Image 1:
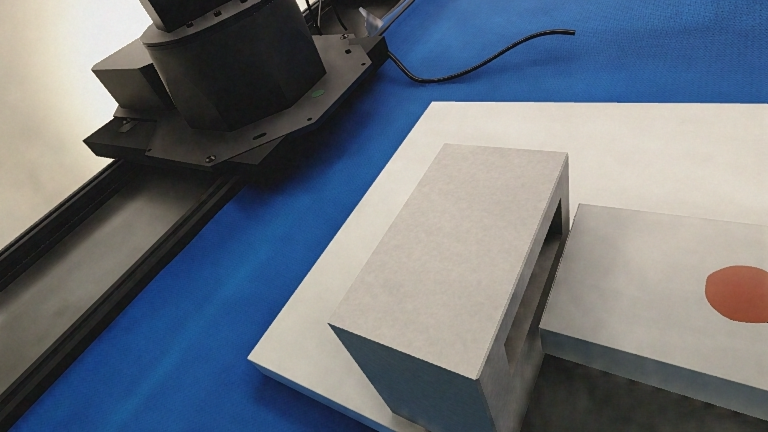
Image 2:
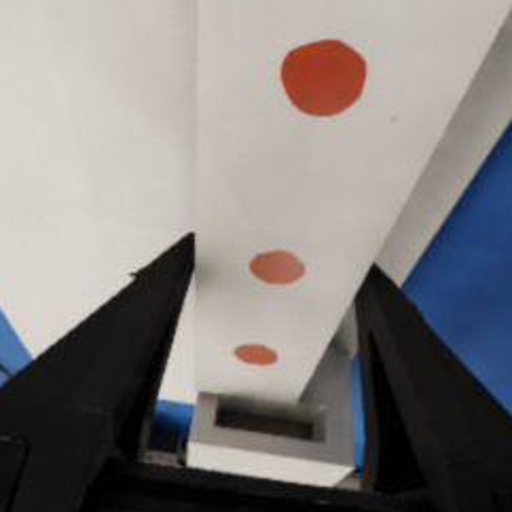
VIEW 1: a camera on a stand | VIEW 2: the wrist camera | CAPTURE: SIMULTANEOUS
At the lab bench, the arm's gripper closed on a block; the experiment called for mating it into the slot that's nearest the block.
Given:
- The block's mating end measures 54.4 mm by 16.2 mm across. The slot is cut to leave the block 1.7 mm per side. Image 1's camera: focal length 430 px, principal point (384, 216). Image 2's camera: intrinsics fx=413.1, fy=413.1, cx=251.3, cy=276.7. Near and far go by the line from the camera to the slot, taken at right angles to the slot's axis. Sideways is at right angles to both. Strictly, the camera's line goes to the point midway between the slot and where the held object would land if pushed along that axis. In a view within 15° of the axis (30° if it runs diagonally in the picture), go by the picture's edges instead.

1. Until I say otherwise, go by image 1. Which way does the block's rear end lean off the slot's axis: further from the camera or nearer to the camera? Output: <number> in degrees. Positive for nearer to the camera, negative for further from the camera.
0.0
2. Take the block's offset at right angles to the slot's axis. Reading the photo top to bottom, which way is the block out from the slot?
Toward the top
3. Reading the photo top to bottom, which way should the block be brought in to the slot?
Toward the bottom
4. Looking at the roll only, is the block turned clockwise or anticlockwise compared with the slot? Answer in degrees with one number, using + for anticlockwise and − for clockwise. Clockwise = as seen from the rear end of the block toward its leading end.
0.9
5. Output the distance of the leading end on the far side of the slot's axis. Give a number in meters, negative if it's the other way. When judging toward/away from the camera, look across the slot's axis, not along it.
0.0207
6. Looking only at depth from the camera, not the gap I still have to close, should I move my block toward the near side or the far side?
Toward the near side.
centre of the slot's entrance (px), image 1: (537, 280)
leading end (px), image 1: (561, 273)
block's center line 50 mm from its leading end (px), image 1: (743, 310)
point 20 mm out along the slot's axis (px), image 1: (608, 297)
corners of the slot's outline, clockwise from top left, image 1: (561, 196), (562, 234), (511, 377), (503, 344)
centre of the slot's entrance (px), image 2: (271, 415)
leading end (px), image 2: (246, 383)
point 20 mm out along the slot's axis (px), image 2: (278, 401)
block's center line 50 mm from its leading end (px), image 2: (258, 337)
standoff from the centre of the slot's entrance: 0.0028 m
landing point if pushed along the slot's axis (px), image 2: (245, 385)
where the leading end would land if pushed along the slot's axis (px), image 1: (552, 271)
